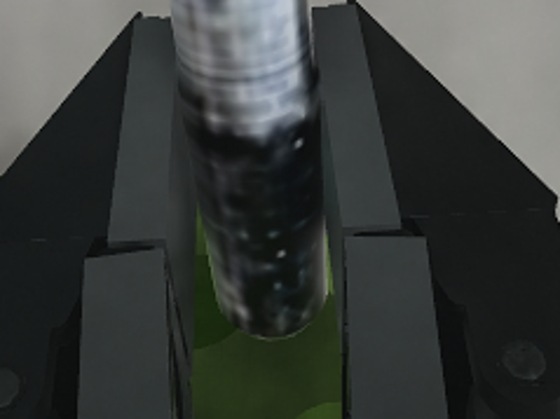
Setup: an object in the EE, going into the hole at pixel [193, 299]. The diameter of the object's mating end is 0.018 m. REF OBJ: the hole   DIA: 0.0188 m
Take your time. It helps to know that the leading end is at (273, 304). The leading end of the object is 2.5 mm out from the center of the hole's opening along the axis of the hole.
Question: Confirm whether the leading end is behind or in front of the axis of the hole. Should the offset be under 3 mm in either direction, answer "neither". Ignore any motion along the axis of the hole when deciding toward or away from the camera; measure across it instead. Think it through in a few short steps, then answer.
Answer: Leading end at (273, 304), hole at (193, 299)
Gap along the axis ≈ 2.5 mm
Pushed straight in, it lands at (274, 316)
Its miss has a component of 30.7 px toward the viewer
Scale that way ≈ 5.13 px/mm
Offset = 30.7 / 5.13 = 6.0 mm
So: In front
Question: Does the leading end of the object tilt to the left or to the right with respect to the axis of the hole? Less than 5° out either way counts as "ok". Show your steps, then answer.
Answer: Leading end at (273, 304)
30 mm back along its center line: (255, 146)
If it were straight, that would be at (254, 151)
The difference has a component of 2.2 px to the right
At about 7.27 px/mm, that's 2.2 / 7.27 = 0.3 mm
Its tail end leans asin(0.3 / 30) = 1° that way, so its leading end points to the left
So: ok
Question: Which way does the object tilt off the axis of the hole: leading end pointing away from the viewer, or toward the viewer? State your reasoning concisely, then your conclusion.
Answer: If it were straight, the object would be seen about 41° from end-on
It's seen about 43° from end-on
Its tail end leans 43 - 41 = 2° away from the viewer, so its leading end points toward the viewer
So: Toward
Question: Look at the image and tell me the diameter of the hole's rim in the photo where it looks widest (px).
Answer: 119 px
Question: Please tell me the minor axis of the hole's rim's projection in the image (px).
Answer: 93 px
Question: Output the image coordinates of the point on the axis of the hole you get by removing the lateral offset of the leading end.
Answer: (191, 288)
